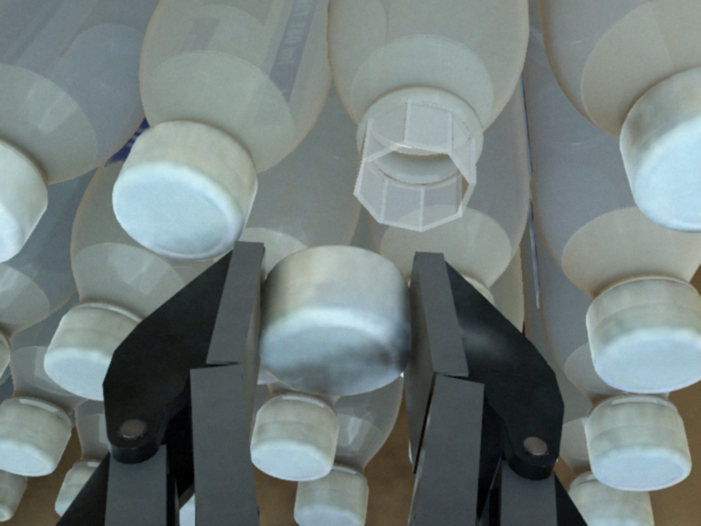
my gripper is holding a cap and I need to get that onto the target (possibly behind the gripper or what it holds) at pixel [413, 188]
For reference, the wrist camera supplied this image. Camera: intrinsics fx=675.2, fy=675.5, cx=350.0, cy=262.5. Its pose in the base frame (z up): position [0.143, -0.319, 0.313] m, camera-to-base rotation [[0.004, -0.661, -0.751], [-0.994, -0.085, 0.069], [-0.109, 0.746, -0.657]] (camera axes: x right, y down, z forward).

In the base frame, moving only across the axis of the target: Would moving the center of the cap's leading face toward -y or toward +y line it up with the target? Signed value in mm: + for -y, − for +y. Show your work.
Move to the right ≈ 14.2 mm, along [-0.05, -1.00, 0.00]
Move further from the camera ≈ -17.2 mm, along [-1.00, 0.05, 0.00]
y: 14.2 × -1.0 + -17.2 × 0.05 = -15.1 mm
Answer: 15.1
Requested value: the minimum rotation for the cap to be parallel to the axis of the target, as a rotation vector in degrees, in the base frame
[-5, 1, 0]
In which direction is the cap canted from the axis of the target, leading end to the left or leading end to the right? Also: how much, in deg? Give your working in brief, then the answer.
Leading end at (336,292)
10 mm back along its center line: (335,329)
If it were straight, that would be at (330,328)
The difference has a component of 4.5 px to the right
At about 4.7 px/mm, that's 4.5 / 4.7 = 1.0 mm
Its tail end leans asin(1.0 / 10) = 6° that way, so its leading end points to the left
Answer: 6 deg left
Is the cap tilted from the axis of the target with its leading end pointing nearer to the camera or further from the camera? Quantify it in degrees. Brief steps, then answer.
Leading end at (336,292)
10 mm back along its center line: (335,329)
If it were straight, that would be at (330,328)
The difference has a component of 0.2 px further from the camera
At about 2.74 px/mm, that's 0.2 / 2.74 = 0.1 mm
Its tail end leans asin(0.1 / 10) = 1° that way, so its leading end points nearer to the camera
Answer: 1 deg nearer
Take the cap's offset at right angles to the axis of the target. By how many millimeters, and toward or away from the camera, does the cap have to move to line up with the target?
17.2 mm toward the camera.
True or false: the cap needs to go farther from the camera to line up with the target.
False
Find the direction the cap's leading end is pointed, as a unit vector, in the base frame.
[0.01, 0.10, -1.00]
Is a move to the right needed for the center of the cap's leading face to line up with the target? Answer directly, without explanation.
Yes
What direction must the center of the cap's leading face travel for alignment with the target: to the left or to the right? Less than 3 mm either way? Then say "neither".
Right
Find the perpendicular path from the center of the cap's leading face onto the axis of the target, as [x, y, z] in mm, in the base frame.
[16.5, -15.1, 0.0]
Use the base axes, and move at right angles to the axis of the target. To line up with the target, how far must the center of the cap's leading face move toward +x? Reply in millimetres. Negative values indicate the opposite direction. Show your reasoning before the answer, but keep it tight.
Move to the right ≈ 14.2 mm, along [-0.05, -1.00, 0.00]
Move further from the camera ≈ -17.2 mm, along [-1.00, 0.05, 0.00]
x: 14.2 × -0.05 + -17.2 × -1.0 = 16.5 mm
Answer: 16.5
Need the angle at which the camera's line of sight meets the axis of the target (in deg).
42
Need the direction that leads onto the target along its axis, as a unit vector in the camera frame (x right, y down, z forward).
[0.11, -0.75, 0.66]
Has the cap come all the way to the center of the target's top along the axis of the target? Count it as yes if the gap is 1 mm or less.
No
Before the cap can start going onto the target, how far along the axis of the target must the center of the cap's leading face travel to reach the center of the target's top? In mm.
17.7 mm
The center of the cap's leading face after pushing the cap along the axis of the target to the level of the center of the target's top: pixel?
(345,235)
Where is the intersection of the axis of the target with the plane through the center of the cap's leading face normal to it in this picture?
(409,247)
